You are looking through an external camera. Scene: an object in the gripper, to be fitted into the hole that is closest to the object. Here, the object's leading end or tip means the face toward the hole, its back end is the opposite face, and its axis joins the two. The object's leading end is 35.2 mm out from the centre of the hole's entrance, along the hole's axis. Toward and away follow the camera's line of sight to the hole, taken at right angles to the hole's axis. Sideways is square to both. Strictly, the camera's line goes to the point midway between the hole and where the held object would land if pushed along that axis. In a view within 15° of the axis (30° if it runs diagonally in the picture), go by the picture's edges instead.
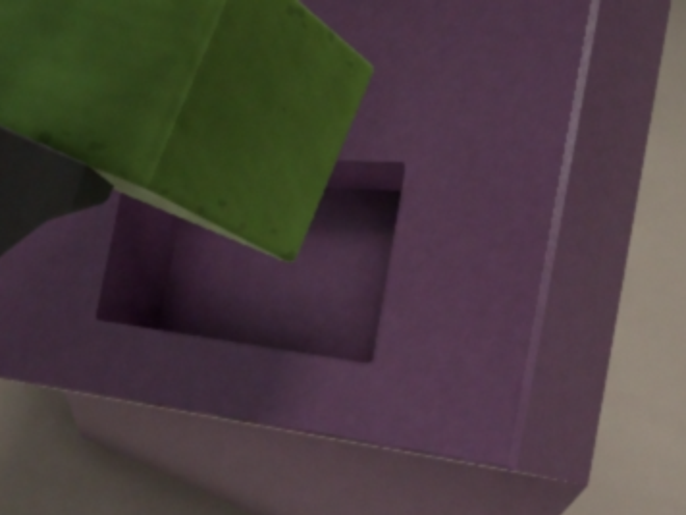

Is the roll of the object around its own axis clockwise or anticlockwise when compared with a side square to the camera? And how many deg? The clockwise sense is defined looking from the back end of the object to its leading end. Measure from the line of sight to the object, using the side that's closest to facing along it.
anticlockwise, 10°
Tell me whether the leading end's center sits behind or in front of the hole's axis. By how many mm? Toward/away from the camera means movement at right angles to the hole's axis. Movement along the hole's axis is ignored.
in front, 14 mm
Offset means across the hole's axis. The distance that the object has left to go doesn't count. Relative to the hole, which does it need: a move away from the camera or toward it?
away
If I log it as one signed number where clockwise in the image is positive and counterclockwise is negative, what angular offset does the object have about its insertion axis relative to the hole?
13°
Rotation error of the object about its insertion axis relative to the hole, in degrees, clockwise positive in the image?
+13
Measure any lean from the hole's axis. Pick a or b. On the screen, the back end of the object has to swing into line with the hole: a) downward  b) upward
a
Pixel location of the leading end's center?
(186, 118)
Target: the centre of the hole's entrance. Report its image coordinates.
(239, 250)
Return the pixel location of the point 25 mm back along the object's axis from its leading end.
(49, 33)
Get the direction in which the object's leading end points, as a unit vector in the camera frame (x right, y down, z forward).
[0.45, 0.23, 0.86]
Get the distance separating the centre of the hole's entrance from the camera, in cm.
20.1 cm
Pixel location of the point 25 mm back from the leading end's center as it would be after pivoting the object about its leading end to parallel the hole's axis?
(45, 45)
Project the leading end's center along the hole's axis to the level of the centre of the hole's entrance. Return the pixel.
(329, 193)
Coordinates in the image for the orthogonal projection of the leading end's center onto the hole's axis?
(86, 189)
